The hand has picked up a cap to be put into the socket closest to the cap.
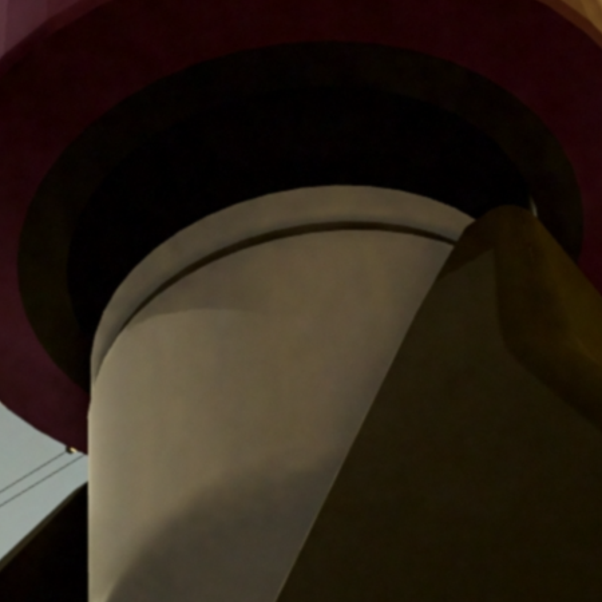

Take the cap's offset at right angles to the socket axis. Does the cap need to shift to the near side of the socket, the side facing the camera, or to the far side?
near

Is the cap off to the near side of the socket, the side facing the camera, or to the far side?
far

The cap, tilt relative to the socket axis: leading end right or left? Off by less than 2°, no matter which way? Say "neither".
neither

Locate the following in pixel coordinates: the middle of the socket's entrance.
[308, 279]

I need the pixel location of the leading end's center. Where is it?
[320, 361]

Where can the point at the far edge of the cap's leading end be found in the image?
[341, 494]

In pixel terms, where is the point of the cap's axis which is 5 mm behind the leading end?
[330, 416]

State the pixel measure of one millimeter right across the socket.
14.8

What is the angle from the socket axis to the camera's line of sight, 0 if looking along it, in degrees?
46°

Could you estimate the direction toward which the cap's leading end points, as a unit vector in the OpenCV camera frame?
[-0.16, -0.72, 0.67]

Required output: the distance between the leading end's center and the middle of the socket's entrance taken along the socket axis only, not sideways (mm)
3.5 mm

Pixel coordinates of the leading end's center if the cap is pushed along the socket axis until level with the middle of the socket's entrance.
[314, 323]

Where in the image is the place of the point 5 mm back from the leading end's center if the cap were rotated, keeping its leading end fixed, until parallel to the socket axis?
[329, 419]
